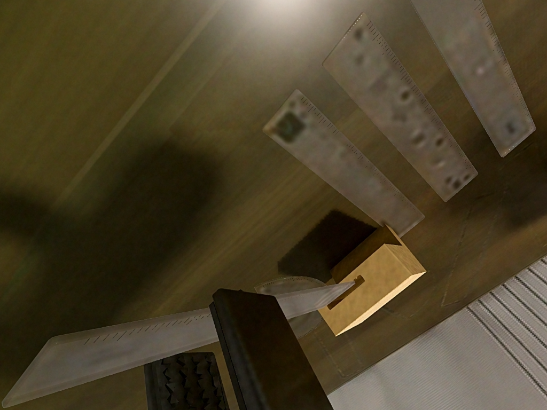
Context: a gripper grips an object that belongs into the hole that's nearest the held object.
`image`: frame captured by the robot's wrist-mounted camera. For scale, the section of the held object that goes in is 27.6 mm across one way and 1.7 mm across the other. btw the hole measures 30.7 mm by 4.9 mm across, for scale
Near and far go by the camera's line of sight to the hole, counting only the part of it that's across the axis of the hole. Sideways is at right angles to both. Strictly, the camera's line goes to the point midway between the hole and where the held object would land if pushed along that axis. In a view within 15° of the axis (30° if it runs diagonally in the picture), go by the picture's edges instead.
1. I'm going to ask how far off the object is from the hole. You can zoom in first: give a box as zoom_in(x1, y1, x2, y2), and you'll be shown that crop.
zoom_in(270, 230, 390, 350)
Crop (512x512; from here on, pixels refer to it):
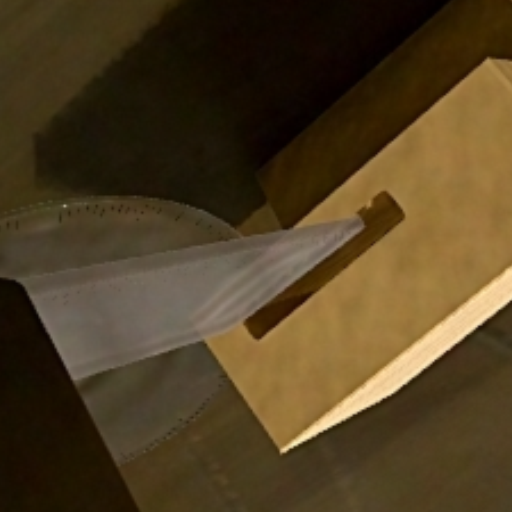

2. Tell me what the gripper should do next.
Roll the object 2.6° anticlockwise, as seen from its rear end. Shift the object 1.9 mm nearer to the camera. Then slide it straight in.

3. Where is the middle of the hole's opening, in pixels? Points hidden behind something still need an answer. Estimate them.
[319, 267]

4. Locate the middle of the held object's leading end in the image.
[294, 274]

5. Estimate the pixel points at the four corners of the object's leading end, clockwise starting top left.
[225, 320], [358, 216], [366, 226], [231, 330]

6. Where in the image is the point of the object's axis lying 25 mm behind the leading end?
[216, 294]

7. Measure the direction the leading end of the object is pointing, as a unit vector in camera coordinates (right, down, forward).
[0.57, 0.13, 0.81]

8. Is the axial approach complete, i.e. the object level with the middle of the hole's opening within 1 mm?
no

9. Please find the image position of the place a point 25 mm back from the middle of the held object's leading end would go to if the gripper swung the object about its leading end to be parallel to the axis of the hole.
[219, 294]

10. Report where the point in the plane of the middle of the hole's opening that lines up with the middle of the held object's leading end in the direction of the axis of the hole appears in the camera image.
[308, 271]

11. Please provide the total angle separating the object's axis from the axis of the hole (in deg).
1.0
